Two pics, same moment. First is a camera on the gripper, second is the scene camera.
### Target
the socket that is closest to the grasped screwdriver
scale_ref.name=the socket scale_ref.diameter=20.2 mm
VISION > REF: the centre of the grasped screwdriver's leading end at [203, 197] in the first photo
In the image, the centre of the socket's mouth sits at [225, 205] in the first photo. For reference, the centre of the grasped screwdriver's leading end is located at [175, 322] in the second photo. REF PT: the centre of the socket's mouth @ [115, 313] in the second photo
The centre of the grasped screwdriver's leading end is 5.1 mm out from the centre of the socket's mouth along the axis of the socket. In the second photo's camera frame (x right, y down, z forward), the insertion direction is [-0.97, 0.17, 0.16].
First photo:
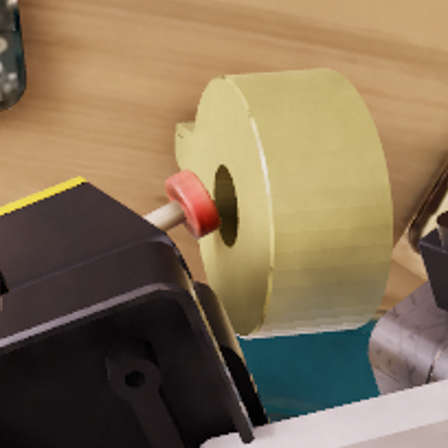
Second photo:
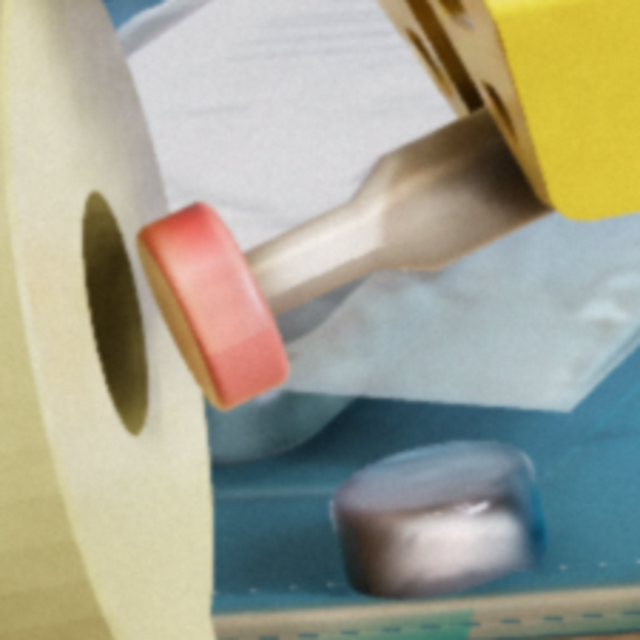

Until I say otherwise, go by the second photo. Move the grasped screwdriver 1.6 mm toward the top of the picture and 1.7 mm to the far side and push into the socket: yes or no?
No. Swing the grasped screwdriver's rear end 15° toward the bottom of the picture and 18° to the near side, pivoting on its leading end. Then make that move, and slide it straight in.
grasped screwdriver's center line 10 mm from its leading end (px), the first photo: [168, 217]
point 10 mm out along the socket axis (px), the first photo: [185, 209]
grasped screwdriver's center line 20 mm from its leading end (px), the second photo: [397, 218]
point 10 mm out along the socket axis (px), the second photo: [235, 292]
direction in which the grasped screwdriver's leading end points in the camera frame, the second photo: [-0.89, 0.42, -0.15]
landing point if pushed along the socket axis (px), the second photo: [114, 333]
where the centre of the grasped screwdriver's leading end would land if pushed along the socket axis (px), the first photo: [224, 196]
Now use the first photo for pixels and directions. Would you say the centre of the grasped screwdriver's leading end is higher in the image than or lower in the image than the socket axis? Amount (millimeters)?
2.4 mm higher
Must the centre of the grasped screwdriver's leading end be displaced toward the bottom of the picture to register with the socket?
yes
